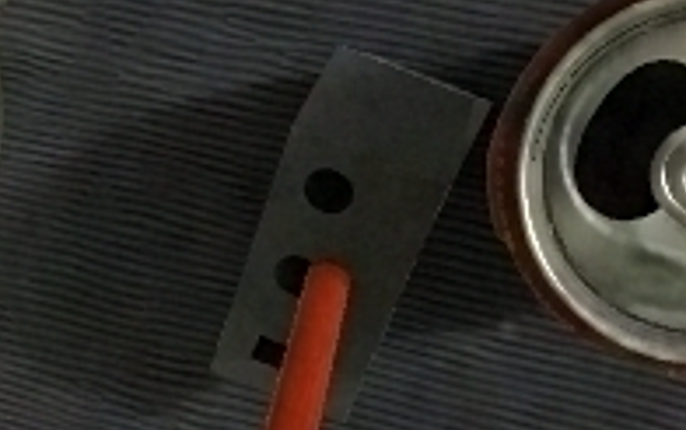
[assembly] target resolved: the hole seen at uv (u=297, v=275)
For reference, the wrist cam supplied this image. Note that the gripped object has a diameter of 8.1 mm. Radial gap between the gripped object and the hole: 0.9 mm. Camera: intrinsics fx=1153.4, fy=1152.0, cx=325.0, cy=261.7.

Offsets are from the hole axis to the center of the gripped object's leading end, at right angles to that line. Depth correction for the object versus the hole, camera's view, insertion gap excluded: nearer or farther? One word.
farther
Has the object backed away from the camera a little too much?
No
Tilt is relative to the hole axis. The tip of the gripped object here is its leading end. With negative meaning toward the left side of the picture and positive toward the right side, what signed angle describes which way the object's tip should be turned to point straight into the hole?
+5°
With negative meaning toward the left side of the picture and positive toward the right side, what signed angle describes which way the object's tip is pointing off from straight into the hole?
-5°
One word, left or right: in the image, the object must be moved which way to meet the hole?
left
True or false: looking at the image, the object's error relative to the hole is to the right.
True
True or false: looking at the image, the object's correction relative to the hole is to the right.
False
